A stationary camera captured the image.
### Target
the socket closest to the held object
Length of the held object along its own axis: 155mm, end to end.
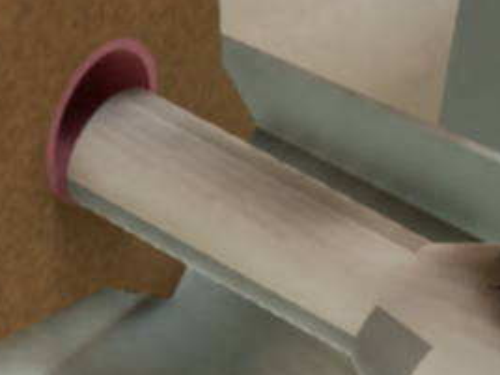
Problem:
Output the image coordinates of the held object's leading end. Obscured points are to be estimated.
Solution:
(111, 145)
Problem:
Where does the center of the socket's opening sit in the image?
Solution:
(105, 120)
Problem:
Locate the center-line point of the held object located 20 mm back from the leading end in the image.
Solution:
(244, 221)
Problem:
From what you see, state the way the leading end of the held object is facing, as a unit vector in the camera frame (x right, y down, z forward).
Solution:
[-0.77, -0.43, 0.46]
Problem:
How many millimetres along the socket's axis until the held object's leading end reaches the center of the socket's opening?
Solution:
2.5 mm
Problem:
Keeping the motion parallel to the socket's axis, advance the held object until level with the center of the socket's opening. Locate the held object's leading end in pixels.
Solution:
(95, 138)
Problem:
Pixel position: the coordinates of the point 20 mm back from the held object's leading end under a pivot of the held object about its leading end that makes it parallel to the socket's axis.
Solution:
(253, 207)
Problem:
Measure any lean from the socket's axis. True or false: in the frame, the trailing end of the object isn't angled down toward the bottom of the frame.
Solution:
False
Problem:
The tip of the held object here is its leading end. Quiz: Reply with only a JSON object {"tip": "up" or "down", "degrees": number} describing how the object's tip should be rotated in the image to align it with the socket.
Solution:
{"tip": "down", "degrees": 5.3}
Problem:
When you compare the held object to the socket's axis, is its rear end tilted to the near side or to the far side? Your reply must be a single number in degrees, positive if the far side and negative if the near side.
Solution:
-1.0
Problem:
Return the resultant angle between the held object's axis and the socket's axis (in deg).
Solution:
5.4
